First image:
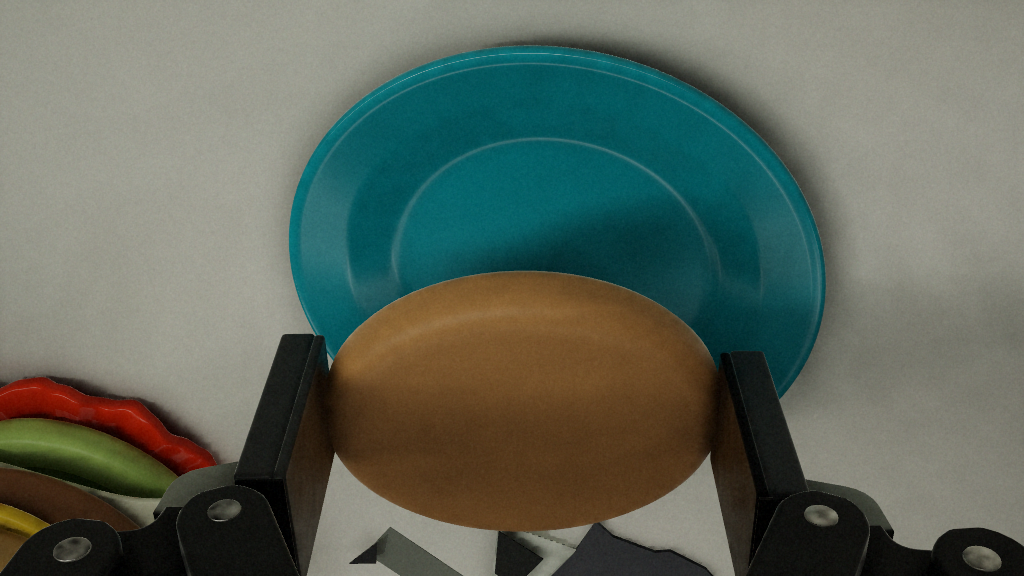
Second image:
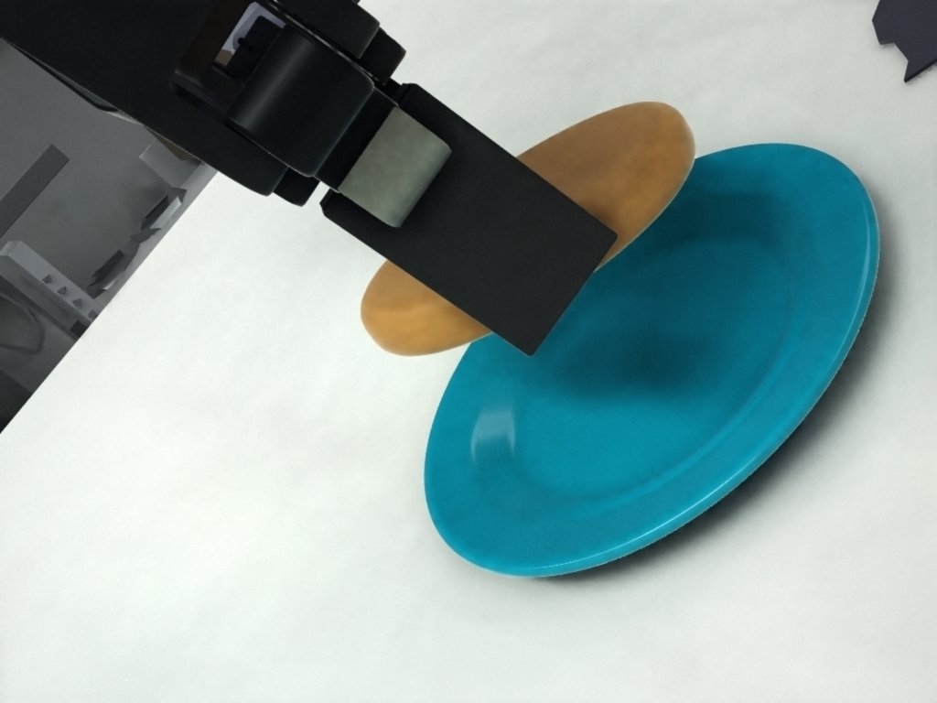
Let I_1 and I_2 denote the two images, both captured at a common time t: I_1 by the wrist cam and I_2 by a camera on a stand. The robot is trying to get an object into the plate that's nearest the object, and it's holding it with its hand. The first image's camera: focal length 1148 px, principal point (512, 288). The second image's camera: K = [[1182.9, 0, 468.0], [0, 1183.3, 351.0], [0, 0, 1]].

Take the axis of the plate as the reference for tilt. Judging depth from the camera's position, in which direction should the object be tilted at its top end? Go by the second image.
Toward the camera's position
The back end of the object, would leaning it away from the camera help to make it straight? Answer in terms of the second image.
No
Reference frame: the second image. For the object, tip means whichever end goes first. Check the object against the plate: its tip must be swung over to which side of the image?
Right
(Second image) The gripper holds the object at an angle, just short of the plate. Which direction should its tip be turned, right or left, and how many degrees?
Right, 10 degrees
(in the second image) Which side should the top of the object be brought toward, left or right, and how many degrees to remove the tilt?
Left, 10°
